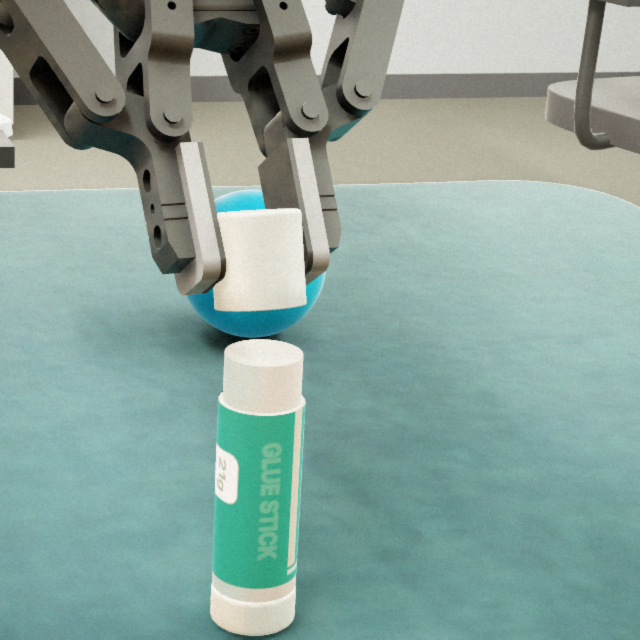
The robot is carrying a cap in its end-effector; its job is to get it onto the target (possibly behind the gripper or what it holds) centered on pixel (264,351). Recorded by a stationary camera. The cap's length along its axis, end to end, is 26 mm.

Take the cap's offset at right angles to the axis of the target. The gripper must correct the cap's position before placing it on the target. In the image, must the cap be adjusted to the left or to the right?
To the right
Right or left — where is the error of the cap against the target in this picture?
Left
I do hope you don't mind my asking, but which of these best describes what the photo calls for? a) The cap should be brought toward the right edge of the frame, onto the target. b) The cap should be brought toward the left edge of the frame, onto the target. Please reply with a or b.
a
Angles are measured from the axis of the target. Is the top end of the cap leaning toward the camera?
No
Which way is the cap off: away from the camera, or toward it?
toward
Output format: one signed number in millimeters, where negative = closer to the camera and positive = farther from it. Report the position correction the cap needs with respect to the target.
3.0
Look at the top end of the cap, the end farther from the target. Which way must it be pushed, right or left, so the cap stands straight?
Right
